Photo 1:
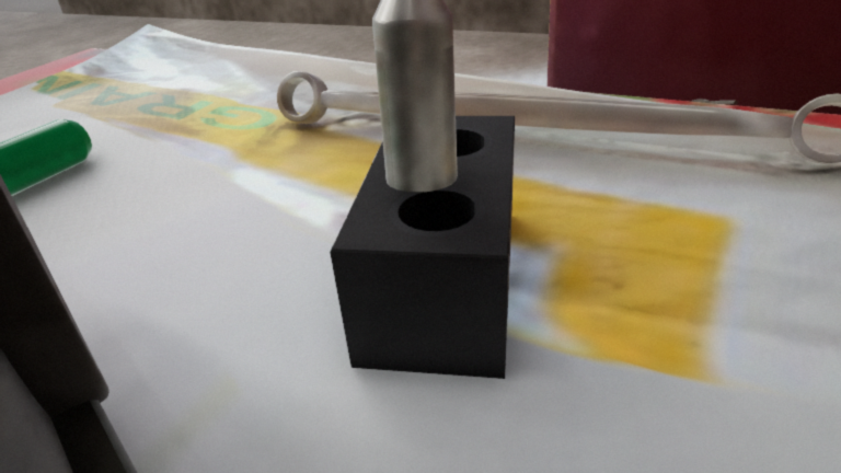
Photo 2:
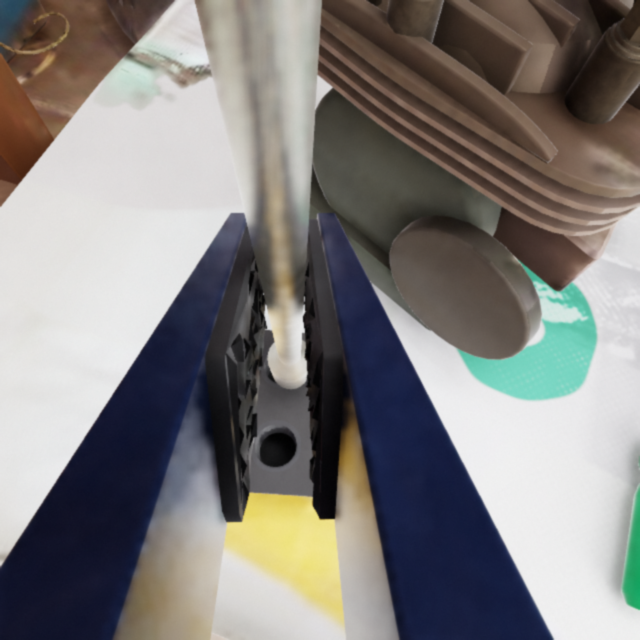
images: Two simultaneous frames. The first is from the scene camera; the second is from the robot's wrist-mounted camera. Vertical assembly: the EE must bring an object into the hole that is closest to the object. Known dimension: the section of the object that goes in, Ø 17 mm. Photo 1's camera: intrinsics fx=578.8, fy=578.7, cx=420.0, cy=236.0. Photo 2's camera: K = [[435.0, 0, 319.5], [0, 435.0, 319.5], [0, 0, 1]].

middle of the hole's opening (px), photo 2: (283, 365)
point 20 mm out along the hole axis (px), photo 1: (432, 130)

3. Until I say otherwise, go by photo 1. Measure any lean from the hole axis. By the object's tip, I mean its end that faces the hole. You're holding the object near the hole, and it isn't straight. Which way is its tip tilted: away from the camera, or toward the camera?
toward

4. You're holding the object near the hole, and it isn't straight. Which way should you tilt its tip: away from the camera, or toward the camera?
away

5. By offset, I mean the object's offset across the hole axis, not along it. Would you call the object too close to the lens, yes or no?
No

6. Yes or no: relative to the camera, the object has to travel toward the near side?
Yes
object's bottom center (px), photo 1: (421, 179)

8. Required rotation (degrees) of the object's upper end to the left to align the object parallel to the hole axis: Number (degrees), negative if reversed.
1
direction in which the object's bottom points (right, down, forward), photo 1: [0.04, 0.89, 0.45]
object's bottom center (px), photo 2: (290, 370)
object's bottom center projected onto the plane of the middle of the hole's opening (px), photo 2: (291, 374)

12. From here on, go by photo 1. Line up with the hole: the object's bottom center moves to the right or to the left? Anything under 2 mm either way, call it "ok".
right
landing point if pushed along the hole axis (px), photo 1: (423, 200)
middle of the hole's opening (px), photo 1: (436, 209)
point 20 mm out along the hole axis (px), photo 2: (282, 352)

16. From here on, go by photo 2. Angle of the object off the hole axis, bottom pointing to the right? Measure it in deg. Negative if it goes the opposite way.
1

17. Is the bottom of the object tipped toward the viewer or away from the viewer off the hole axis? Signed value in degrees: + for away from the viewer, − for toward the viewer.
7
